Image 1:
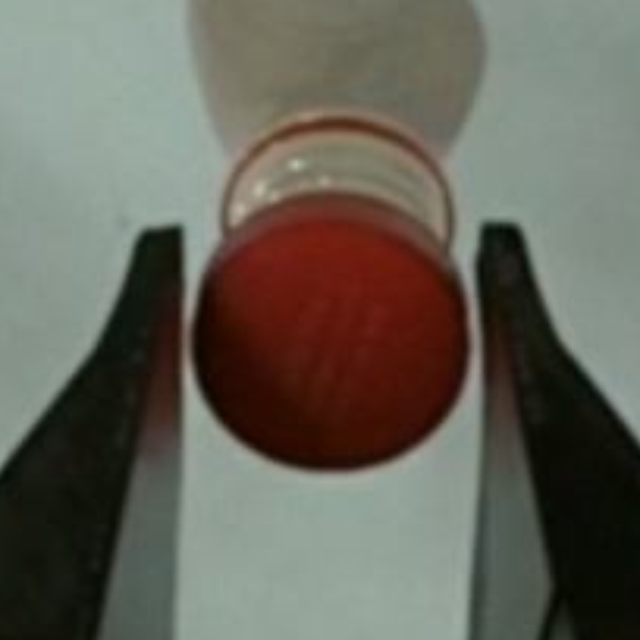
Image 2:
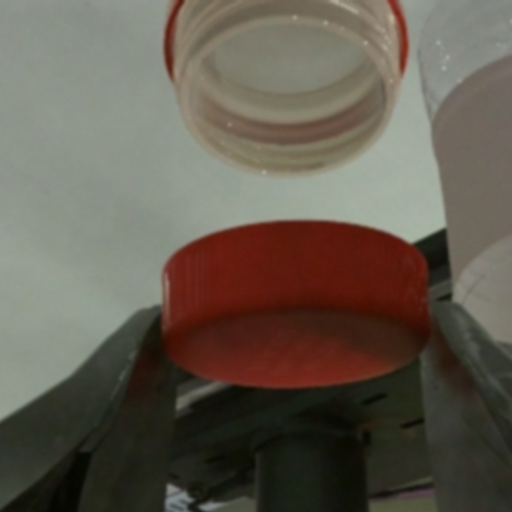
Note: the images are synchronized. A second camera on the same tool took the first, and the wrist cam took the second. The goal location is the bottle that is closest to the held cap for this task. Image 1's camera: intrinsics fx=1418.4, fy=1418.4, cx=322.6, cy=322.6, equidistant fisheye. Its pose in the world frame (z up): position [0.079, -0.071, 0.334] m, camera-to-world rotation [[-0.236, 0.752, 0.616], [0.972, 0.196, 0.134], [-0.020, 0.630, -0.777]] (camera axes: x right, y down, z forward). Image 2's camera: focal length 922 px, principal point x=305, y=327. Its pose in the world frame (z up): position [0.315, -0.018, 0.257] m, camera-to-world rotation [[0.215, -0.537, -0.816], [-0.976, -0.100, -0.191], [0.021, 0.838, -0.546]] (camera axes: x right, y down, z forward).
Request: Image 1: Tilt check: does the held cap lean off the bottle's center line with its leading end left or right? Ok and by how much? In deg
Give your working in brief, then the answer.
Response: Leading end at x=331, y=319
10 mm back along its center line: x=329, y=350
If it were straight, that would be at x=330, y=365
The difference has a component of 0.8 px left
At about 7.22 px/mm, that's 0.8 / 7.22 = 0.1 mm
Its rear end leans asin(0.1 / 10) = 1° that way, so its leading end points right
So: right, 1 deg

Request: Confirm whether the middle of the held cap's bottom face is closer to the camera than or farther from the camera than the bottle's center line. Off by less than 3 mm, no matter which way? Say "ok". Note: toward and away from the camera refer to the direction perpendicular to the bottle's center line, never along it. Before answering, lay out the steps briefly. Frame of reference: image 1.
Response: Image 1: leading end at x=331, y=319, bottle at x=336, y=266
Image 2: leading end at x=294, y=278, bottle at x=287, y=105
Let g be the gap along the axis, d the offset away from image 1's camera, and s the offset to the right in image 1
s ≈ -0.6 mm
In image 1 it looks 7.7 mm out along the axis: 0.6 g + 0.8 d = 7.7
In image 2 it looks 25.5 mm out along the axis: 0.69 g - 0.73 d + 0.01 s = 25.5
Solving: g = 26.3 mm, d = -10.1 mm
So: closer

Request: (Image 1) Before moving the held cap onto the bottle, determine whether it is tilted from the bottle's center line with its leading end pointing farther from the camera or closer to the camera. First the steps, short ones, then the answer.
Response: If it were straight, the held cap would be seen about 39° from end-on
It's seen about 25° from end-on
Its rear end leans 39 - 25 = 14° closer to the camera, so its leading end points farther from the camera
So: farther
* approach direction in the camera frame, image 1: [0.02, -0.63, 0.78]
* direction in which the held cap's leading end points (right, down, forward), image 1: [0.03, -0.43, 0.90]
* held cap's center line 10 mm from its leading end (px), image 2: x=296, y=340
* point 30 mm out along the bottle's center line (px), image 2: x=289, y=256
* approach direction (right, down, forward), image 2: [-0.02, -0.84, 0.55]
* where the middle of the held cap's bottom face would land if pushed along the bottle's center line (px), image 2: x=292, y=150
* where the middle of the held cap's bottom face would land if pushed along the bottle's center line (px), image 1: x=334, y=215
